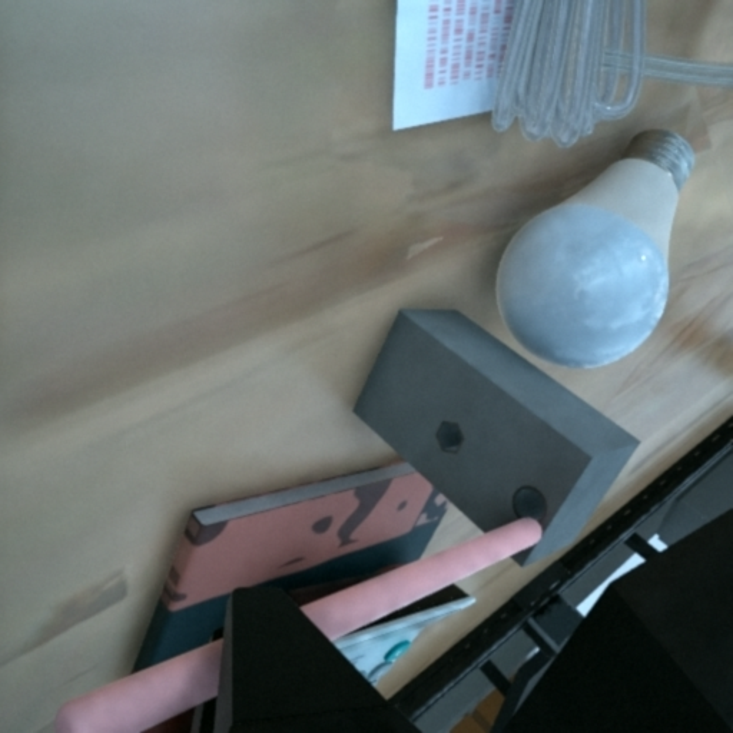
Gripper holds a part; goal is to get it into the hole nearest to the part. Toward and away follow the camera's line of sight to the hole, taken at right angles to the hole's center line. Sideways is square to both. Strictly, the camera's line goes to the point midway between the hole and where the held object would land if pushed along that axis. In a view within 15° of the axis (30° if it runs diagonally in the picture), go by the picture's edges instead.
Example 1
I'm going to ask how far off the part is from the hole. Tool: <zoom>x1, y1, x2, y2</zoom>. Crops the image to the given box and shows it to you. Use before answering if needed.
<zoom>460, 460, 610, 610</zoom>
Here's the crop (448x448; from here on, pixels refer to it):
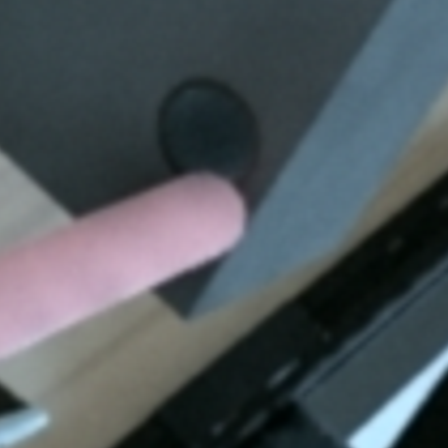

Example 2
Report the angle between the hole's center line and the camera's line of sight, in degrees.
32 deg

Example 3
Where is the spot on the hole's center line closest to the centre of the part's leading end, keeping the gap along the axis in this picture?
[198, 139]

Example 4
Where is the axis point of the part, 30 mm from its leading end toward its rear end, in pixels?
[53, 280]

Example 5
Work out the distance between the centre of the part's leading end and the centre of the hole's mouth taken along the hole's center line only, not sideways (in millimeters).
1.9 mm

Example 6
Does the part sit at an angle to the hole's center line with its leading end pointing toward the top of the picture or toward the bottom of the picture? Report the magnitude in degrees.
0 deg

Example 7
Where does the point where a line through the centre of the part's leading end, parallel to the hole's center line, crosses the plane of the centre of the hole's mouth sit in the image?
[225, 204]

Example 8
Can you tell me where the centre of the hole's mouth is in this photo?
[207, 136]

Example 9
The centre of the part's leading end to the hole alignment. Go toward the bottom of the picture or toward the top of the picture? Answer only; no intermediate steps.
up

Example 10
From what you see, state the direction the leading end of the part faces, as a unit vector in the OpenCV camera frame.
[0.66, -0.04, 0.75]

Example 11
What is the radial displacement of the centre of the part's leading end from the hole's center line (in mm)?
7.0 mm
